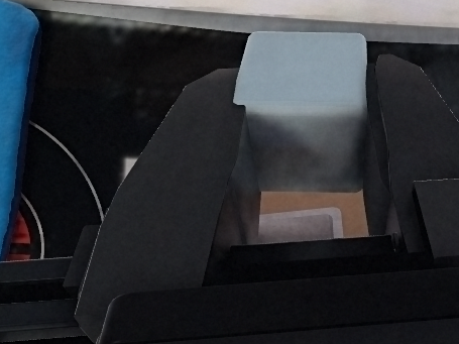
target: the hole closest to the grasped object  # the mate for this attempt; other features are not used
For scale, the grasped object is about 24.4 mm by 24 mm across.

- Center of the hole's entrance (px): (280, 256)
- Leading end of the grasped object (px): (308, 152)
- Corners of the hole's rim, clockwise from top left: (232, 223), (332, 213), (338, 295), (217, 308)
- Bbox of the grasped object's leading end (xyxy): [245, 114, 363, 196]
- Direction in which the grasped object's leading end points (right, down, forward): [0.00, 0.72, 0.69]
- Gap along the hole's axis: 31 mm
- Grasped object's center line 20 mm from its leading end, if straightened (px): (296, 71)
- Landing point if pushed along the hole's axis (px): (322, 250)
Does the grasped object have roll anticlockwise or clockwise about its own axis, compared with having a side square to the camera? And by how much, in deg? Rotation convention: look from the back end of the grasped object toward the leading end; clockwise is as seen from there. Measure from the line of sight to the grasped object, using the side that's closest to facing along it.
Clockwise, 6.7°
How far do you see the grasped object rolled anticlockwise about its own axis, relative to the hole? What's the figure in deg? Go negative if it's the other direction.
-5.5
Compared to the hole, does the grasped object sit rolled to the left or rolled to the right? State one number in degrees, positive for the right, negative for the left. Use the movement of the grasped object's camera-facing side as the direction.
-5.5
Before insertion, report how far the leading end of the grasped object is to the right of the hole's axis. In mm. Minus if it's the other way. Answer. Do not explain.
11
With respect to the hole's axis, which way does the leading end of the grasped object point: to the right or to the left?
Left
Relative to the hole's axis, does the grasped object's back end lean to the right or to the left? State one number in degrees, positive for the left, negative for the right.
-2.3
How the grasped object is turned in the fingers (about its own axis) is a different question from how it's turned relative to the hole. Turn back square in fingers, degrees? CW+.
-6.3°
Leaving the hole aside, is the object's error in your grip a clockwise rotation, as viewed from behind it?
Yes
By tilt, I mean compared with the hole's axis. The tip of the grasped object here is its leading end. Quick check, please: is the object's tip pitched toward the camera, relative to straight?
No
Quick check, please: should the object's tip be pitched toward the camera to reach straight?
Yes
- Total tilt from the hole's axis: 12.5°
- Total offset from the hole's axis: 11 mm
